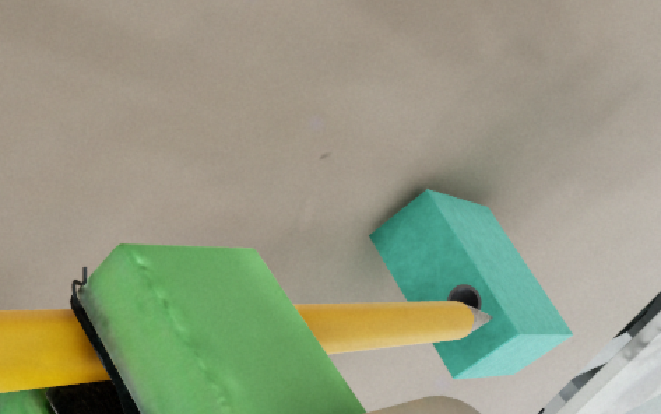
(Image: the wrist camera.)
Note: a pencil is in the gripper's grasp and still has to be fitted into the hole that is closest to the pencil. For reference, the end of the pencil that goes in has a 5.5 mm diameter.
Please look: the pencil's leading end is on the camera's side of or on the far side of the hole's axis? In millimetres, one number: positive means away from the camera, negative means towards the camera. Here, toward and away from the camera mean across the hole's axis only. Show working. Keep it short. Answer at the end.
Leading end at (491, 317), hole at (464, 302)
Gap along the axis ≈ 0.8 mm
Pushed straight in, it lands at (493, 317)
Its miss has a component of 29.9 px towards the camera
Scale that way ≈ 4.5 px/mm
Offset = 29.9 / 4.5 = 6.6 mm
Final answer: -6.6
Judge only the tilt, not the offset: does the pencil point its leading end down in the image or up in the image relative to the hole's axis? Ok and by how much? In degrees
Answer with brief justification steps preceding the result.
Leading end at (491, 317)
50 mm back along its center line: (387, 324)
If it were straight, that would be at (375, 311)
The difference has a component of 11.9 px down in the image
At about 6.2 px/mm, that's 11.9 / 6.2 = 1.9 mm
Its tail end leans asin(1.9 / 50) = 2° that way, so its leading end points up in the image
Final answer: up, 2°
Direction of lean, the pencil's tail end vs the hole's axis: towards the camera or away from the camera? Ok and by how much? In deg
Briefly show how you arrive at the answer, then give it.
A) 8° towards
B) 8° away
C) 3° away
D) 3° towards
If it were straight, the pencil would be seen about 22° from end-on
It's seen about 19° from end-on
Its tail end leans 22 - 19 = 3° towards the camera, so its leading end points away from the camera
Final answer: D
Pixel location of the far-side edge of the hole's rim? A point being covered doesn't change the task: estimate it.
(450, 301)
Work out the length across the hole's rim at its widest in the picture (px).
30 px
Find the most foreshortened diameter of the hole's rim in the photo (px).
28 px
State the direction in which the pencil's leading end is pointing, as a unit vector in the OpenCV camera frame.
[0.52, 0.10, 0.85]
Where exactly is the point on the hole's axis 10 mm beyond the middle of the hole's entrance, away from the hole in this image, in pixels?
(444, 301)
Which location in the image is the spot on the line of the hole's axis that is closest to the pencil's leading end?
(462, 302)
